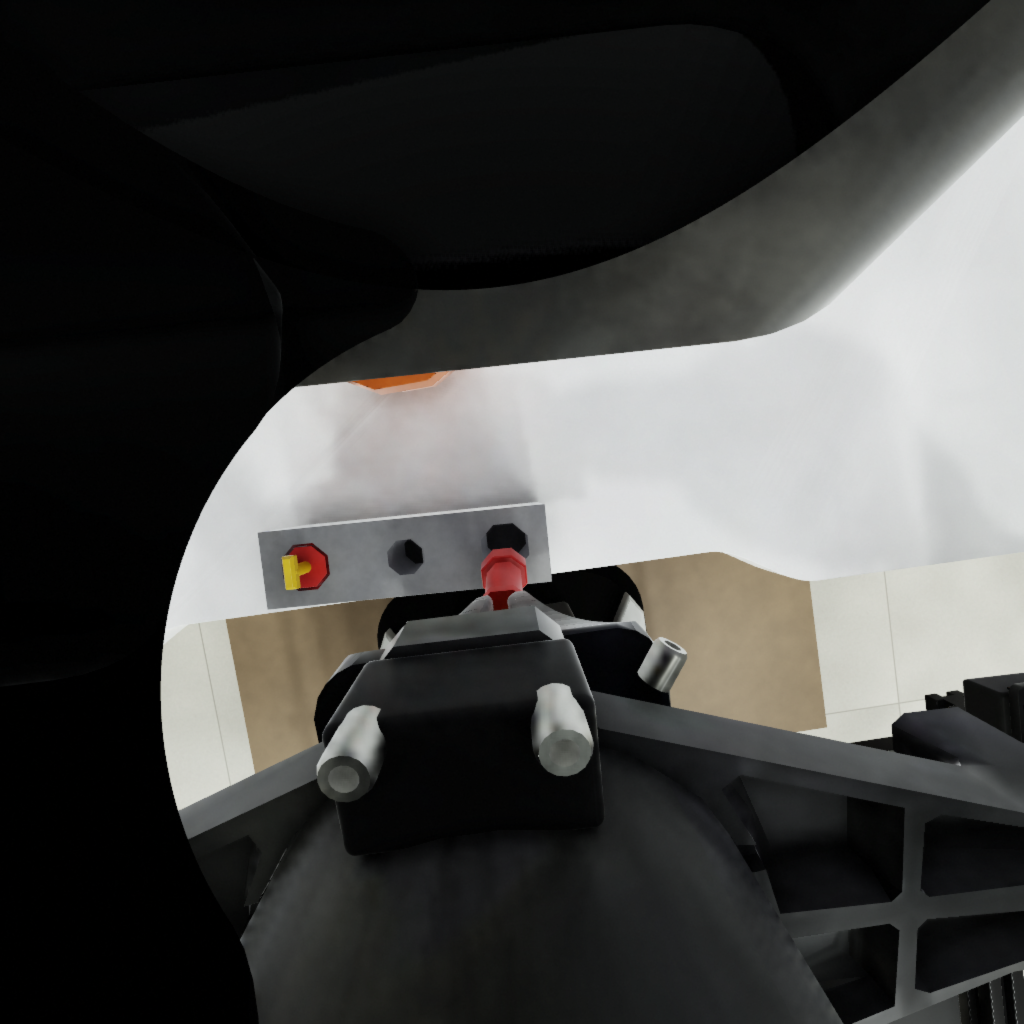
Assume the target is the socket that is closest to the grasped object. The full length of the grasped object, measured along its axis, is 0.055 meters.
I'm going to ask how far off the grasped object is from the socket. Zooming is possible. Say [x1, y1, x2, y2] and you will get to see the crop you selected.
[430, 470, 580, 620]
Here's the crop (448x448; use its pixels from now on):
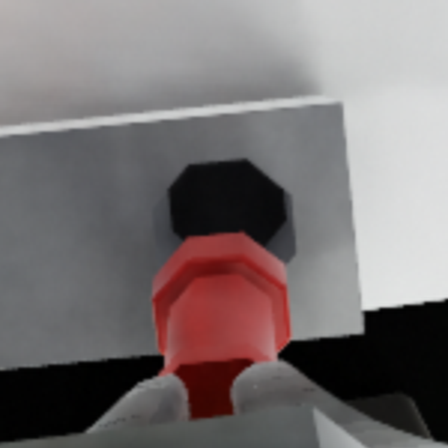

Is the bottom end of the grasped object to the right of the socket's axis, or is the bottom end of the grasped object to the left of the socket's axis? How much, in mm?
0 mm

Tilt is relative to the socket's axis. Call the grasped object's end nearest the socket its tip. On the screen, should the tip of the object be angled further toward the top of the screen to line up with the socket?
No

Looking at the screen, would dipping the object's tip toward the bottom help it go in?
Yes

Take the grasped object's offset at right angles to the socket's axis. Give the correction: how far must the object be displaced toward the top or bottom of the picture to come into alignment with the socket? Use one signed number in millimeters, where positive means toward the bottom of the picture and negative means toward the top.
-8 mm

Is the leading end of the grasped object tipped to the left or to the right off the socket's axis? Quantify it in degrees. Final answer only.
Left, 1.0 deg

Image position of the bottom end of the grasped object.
(222, 292)

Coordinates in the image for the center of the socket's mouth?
(224, 231)

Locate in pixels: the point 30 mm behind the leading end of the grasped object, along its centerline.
(222, 392)

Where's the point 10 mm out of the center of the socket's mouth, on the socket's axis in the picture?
(223, 240)

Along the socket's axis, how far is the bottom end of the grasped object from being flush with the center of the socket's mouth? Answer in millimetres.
Can't tell exactly from nearly end-on: about 0 to 17 mm. A side view would help.

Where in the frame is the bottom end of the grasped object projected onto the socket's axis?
(223, 238)

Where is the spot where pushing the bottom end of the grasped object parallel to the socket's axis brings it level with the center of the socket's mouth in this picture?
(222, 282)
